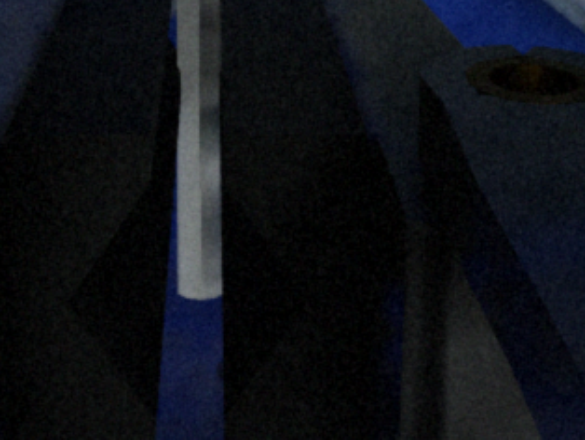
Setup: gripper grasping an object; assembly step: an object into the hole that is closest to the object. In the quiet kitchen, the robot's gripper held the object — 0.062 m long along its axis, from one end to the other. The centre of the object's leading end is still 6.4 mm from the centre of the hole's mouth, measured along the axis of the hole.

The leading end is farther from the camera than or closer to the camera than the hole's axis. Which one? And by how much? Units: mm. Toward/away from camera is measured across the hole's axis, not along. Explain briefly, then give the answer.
Leading end at (201, 290), hole at (251, 368)
Gap along the axis ≈ 6.4 mm
Pushed straight in, it lands at (203, 350)
Its miss has a component of 20.5 px farther from the camera
Scale that way ≈ 4.66 px/mm
Offset = 20.5 / 4.66 = 4.4 mm
Final answer: Farther, 4.4 mm

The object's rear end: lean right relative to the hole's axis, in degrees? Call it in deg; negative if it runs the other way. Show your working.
Leading end at (201, 290)
20 mm back along its center line: (199, 98)
If it were straight, that would be at (194, 101)
The difference has a component of 4.9 px right
At about 9.74 px/mm, that's 4.9 / 9.74 = 0.5 mm
Its rear end leans asin(0.5 / 20) = 1° that way, so its leading end points left
Final answer: 1

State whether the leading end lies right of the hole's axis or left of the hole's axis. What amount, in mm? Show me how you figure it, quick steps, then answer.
Leading end at (201, 290), hole at (251, 368)
Gap along the axis ≈ 6.4 mm
Pushed straight in, it lands at (203, 350)
Its miss has a component of 47.9 px left
Scale that way ≈ 9.77 px/mm
Offset = 47.9 / 9.77 = 4.9 mm
Final answer: Left, 4.9 mm

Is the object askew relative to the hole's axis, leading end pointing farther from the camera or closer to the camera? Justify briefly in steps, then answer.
If it were straight, the object would be seen about 67° from end-on
It's seen about 70° from end-on
Its rear end leans 70 - 67 = 3° farther from the camera, so its leading end points closer to the camera
Final answer: Closer
